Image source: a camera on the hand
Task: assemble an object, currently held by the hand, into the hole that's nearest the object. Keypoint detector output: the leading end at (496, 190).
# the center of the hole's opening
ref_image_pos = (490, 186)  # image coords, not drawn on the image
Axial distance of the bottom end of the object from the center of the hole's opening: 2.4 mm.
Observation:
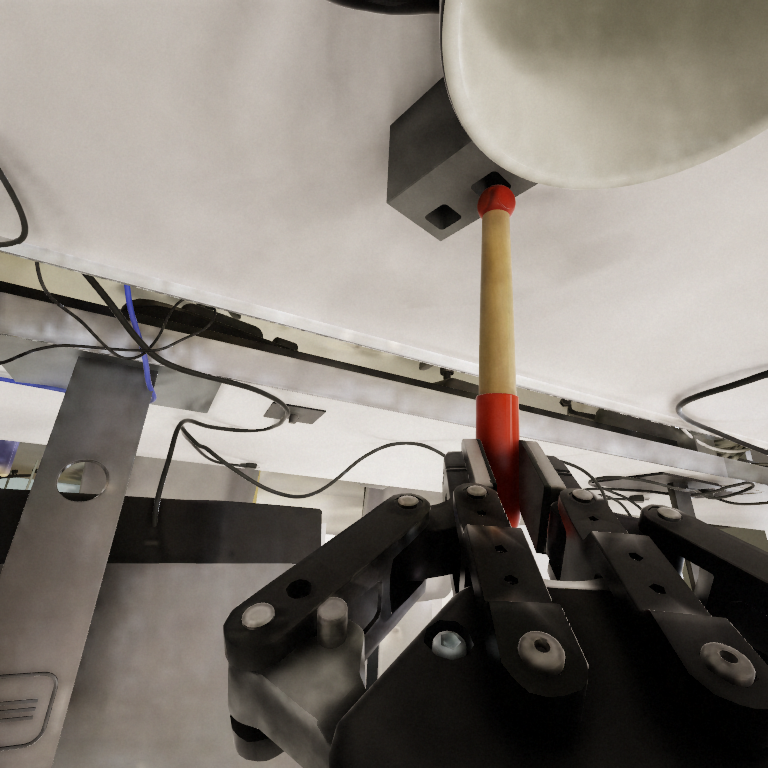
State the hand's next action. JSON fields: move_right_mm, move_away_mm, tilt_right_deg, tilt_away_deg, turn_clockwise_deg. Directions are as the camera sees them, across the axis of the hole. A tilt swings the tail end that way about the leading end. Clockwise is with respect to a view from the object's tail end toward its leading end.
{"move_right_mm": -2.0, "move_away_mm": -0.1, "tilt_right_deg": 3, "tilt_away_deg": -8, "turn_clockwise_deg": 14}

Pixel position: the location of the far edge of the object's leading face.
(496, 199)

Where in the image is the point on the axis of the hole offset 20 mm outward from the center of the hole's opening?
(493, 225)

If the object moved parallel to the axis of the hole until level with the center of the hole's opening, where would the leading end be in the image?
(495, 186)

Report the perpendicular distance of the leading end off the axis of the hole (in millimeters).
2.0 mm
